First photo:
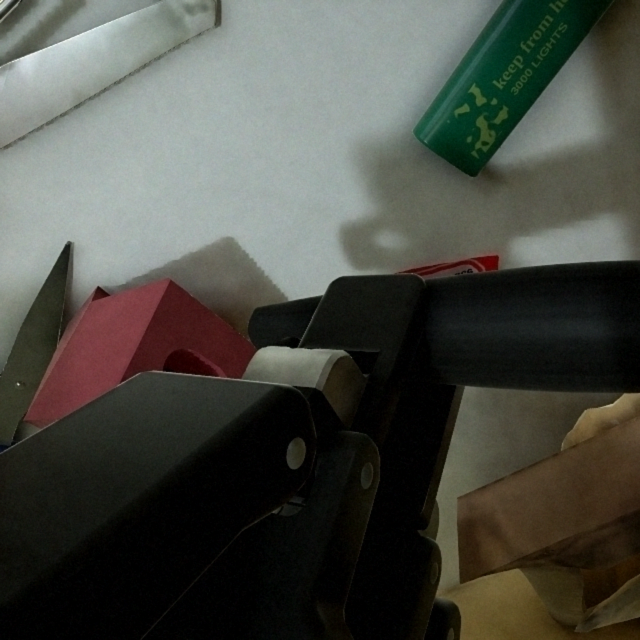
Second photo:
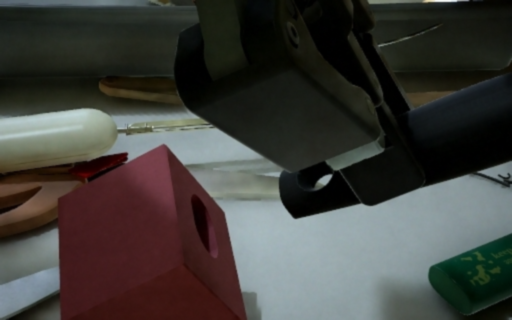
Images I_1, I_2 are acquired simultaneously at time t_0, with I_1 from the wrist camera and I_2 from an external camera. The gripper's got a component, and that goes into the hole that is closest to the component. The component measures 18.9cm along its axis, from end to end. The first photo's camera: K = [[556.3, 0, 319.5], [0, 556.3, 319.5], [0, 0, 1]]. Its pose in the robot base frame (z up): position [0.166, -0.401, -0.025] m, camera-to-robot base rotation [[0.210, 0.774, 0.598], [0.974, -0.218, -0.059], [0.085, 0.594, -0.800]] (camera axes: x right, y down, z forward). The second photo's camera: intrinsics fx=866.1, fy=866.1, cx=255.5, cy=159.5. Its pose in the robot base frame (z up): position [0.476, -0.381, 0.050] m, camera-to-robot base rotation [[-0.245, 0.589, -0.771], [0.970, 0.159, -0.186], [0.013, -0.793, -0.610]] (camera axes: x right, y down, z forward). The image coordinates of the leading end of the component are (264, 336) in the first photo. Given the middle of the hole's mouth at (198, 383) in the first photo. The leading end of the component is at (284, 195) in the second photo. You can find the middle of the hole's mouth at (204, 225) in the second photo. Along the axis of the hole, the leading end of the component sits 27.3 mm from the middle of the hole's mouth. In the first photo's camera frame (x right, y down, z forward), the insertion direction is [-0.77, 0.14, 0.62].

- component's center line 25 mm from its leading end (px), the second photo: (352, 171)

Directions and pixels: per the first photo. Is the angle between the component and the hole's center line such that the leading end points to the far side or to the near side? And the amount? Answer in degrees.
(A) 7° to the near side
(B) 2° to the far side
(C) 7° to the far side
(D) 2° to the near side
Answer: A

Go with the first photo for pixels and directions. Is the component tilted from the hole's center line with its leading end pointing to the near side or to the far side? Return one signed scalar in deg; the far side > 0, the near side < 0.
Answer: -7

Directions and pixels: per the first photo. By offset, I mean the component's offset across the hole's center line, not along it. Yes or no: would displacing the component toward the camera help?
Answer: Yes

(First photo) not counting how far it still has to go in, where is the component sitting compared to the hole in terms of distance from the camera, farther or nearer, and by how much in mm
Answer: farther, 1.5 mm

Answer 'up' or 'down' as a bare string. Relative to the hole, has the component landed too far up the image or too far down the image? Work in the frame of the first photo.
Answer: up

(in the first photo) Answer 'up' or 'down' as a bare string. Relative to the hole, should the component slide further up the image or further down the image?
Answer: down
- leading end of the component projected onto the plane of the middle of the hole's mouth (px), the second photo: (215, 229)
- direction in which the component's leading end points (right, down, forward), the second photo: [-0.89, 0.33, 0.33]

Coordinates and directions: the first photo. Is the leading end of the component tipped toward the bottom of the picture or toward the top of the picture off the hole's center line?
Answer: up

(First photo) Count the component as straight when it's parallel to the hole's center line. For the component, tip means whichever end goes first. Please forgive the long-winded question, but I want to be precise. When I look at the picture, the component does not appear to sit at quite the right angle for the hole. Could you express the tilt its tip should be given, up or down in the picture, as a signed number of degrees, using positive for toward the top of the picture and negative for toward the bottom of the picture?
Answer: -6°
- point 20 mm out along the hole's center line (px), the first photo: (246, 378)
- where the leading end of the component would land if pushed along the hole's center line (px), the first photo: (198, 347)
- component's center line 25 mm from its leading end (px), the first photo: (349, 334)

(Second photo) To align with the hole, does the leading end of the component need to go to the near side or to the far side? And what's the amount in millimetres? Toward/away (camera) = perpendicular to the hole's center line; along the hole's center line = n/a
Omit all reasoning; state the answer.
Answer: 9.9 mm to the near side

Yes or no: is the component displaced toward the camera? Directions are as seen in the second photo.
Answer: No
